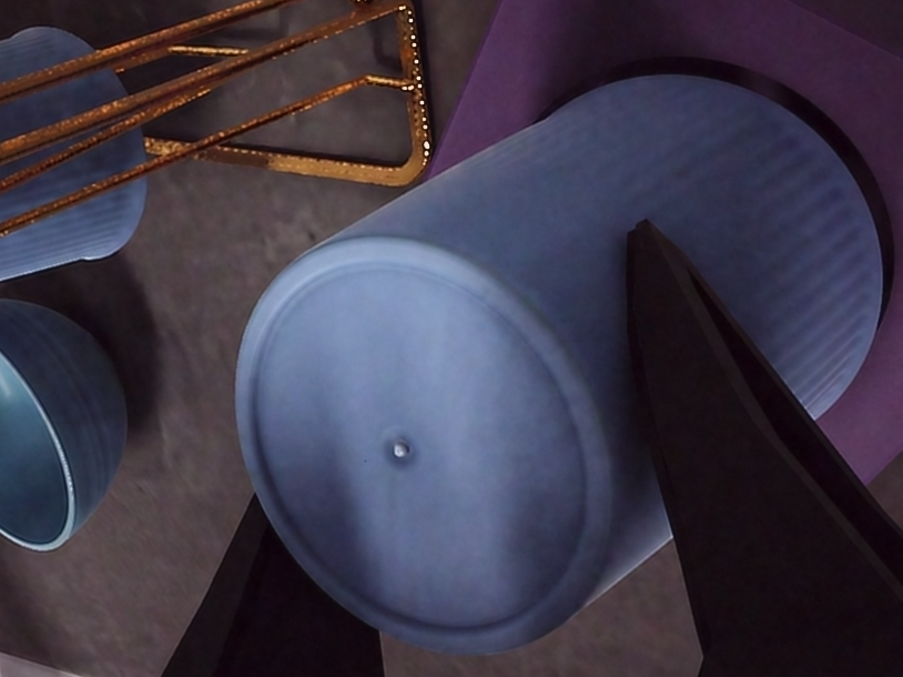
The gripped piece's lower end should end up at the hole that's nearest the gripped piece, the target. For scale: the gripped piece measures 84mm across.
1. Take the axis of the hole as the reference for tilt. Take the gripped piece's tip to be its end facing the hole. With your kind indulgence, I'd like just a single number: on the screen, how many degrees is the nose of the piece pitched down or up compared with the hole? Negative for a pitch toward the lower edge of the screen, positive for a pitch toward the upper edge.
-10.5°
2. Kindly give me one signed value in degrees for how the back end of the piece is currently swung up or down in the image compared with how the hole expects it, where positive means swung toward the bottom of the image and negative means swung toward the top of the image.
-10.5°
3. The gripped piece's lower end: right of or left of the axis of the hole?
Right
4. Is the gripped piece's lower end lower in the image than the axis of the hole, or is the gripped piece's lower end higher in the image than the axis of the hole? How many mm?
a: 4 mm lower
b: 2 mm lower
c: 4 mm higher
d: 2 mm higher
b
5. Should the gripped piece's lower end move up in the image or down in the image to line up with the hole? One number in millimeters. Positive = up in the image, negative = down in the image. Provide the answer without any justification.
+2
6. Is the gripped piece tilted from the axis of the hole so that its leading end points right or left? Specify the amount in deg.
Left, 0.3°
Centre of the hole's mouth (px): (675, 247)
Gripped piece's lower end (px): (662, 271)
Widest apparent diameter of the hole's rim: 402 px
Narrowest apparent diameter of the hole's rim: 348 px
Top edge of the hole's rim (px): (710, 59)
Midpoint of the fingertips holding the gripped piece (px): (480, 339)
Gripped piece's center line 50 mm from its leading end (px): (572, 333)
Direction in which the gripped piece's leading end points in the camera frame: [0.58, -0.21, 0.79]
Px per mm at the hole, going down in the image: 4.1
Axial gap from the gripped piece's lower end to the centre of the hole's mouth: 10 mm
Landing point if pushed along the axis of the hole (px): (677, 254)
